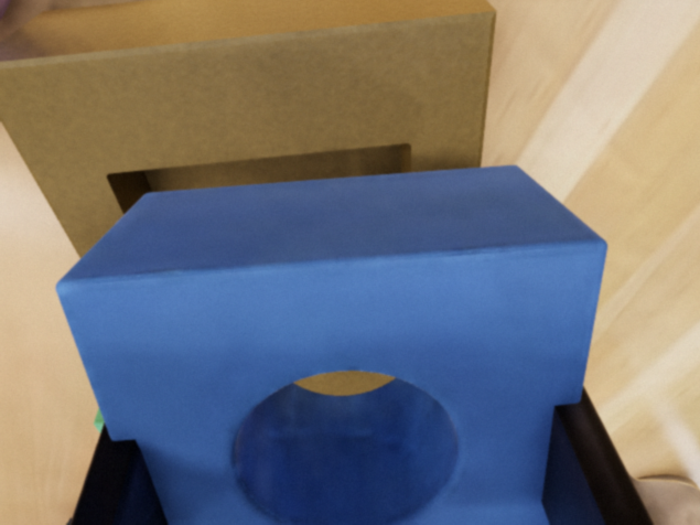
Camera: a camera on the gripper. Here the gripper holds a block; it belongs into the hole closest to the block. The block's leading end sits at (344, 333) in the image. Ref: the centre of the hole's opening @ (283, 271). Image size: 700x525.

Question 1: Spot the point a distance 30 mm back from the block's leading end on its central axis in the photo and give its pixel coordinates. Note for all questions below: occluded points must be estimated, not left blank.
(350, 429)

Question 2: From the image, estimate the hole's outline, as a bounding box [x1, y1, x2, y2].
[104, 142, 411, 363]

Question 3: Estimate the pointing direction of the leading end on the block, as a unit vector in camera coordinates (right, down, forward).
[-0.05, -0.45, 0.89]

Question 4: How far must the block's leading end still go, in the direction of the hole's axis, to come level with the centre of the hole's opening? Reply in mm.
33.7 mm

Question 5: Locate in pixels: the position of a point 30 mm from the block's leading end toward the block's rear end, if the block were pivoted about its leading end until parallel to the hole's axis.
(352, 454)

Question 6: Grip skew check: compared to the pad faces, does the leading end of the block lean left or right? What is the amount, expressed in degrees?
Left, 0.2 degrees

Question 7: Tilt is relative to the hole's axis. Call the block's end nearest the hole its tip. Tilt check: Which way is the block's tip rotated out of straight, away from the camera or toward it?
The tip is rotated 14.4° away from the camera.

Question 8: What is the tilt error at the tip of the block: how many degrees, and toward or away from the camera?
14.4° away from the camera

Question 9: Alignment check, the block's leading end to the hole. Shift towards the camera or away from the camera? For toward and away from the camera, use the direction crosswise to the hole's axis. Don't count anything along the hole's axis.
Away

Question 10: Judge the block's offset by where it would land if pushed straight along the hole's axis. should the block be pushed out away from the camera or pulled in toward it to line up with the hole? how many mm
pushed out away from the camera, 11.4 mm

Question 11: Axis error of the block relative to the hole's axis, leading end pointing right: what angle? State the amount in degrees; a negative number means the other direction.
+1.5

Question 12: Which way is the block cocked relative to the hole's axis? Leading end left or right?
Right

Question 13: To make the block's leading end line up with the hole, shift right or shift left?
Left

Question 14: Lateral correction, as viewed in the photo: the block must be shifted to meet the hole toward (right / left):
Left

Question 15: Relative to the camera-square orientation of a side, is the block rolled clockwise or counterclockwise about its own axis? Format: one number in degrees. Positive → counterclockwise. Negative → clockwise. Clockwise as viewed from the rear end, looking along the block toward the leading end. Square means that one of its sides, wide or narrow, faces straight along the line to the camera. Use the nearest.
+1.3

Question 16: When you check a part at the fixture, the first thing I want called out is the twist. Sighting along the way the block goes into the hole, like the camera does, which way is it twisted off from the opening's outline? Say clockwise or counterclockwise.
clockwise

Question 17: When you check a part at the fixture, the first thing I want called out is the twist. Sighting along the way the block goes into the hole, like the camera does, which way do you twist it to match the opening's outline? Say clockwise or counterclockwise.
counterclockwise
